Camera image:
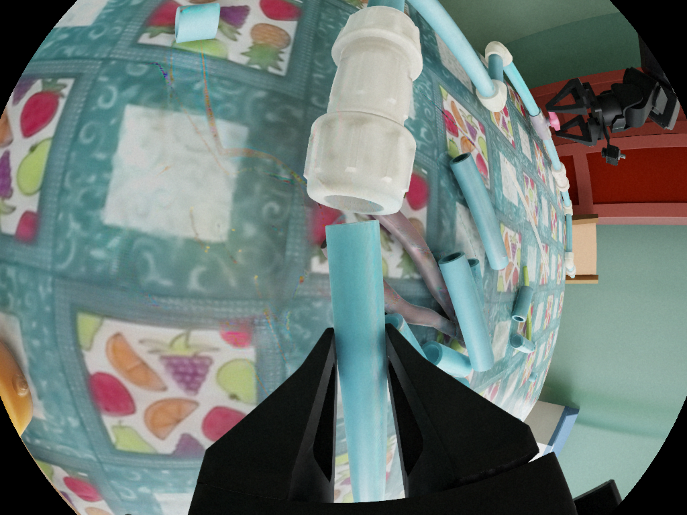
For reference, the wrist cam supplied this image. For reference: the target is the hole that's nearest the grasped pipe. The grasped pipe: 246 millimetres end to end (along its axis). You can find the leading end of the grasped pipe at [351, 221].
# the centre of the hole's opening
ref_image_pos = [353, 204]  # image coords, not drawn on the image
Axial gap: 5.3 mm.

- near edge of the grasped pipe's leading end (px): [353, 220]
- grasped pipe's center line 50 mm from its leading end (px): [360, 341]
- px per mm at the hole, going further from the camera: 0.6
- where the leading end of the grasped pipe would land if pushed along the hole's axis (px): [354, 208]
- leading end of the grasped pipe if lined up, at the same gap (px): [350, 218]
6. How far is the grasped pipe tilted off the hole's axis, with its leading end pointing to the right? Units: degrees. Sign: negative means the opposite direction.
-14
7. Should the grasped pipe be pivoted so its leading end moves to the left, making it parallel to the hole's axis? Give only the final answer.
no
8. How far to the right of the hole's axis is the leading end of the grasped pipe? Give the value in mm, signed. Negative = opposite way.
0.5
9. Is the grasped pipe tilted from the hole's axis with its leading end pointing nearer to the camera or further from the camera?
nearer
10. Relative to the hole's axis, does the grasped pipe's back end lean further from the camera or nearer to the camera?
further
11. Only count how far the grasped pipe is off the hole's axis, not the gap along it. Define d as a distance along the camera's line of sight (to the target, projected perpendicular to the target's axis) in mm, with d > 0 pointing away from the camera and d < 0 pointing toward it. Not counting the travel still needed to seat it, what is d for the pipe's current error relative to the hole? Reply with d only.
6.2
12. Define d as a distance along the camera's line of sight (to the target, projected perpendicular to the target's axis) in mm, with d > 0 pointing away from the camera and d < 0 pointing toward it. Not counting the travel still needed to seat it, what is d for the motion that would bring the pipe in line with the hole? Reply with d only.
-6.2
